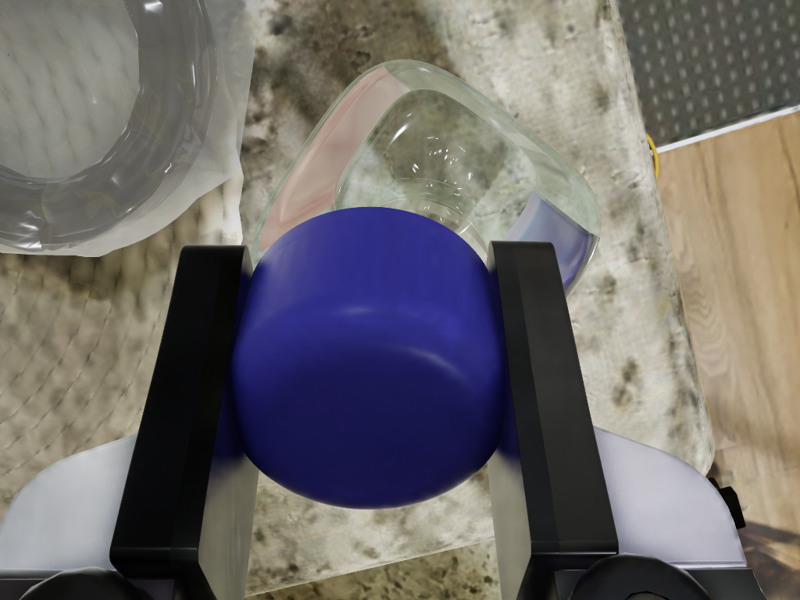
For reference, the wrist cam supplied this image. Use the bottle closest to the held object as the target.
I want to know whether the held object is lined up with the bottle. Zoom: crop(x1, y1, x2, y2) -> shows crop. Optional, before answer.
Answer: crop(190, 110, 590, 510)
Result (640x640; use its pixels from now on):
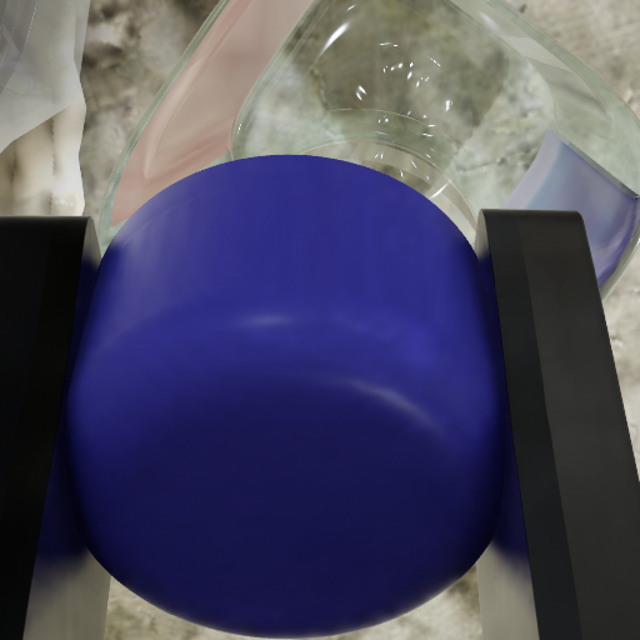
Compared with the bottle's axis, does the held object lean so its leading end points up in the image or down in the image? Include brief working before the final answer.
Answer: Leading end at (292, 327)
20 mm back along its center line: (286, 517)
If it were straight, that would be at (255, 414)
The difference has a component of 111.9 px down in the image
At about 14.89 px/mm, that's 111.9 / 14.89 = 7.5 mm
Its back end leans asin(7.5 / 20) = 22° that way, so its leading end points up in the image
So: Up
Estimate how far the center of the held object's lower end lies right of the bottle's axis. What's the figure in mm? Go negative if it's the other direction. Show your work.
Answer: Leading end at (292, 327), bottle at (347, 305)
Gap along the axis ≈ 9.4 mm
Pushed straight on, it lands at (304, 299)
Its miss has a component of 43.1 px left
Scale that way ≈ 11.5 px/mm
Offset = 43.1 / 11.5 = 3.7 mm
So: -3.7
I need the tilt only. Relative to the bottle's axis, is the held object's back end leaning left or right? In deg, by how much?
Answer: Right, 5°
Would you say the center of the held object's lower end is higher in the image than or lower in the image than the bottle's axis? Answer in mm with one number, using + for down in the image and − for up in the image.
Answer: -0.5
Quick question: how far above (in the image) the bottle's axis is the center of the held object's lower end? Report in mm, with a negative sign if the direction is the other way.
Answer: 0.5
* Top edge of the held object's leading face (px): (288, 151)
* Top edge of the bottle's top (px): (347, 157)
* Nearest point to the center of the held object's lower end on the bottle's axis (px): (339, 335)
